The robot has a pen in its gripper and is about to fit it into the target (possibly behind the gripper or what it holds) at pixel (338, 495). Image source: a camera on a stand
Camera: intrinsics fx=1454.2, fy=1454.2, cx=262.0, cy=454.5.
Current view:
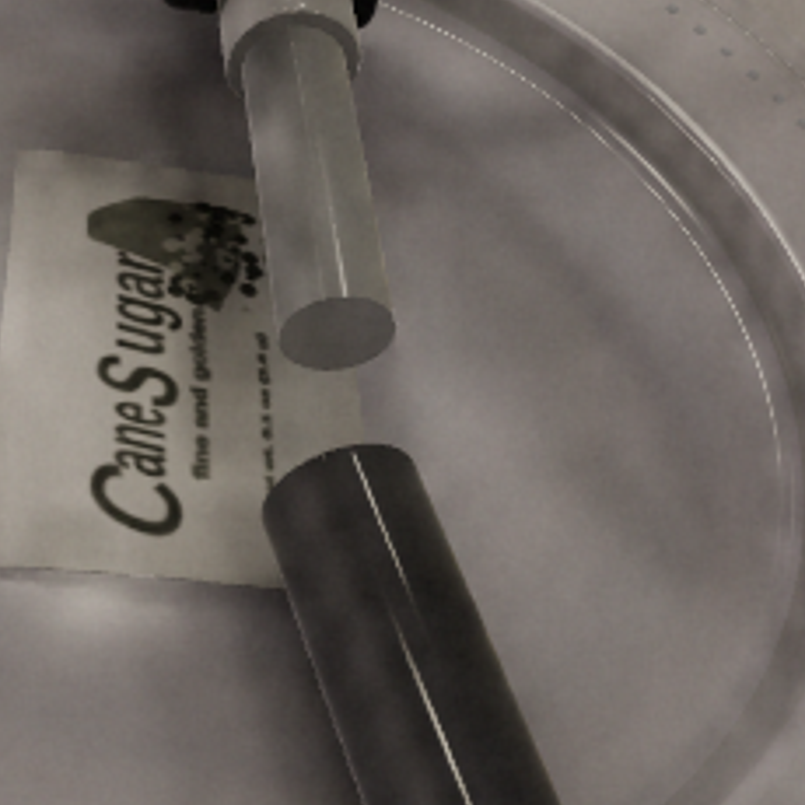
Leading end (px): (337, 334)
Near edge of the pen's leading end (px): (323, 298)
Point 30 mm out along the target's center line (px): (245, 258)
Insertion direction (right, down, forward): [0.28, 0.77, -0.57]
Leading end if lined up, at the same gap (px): (293, 381)
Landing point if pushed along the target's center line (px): (386, 449)
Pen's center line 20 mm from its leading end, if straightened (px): (274, 188)
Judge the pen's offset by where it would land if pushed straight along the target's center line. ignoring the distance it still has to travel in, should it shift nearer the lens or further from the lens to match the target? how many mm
further from the lens, 4 mm
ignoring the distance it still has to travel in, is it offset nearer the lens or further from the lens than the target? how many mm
nearer the lens, 4 mm
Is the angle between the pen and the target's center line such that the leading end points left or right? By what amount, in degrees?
11 deg left
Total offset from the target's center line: 7 mm
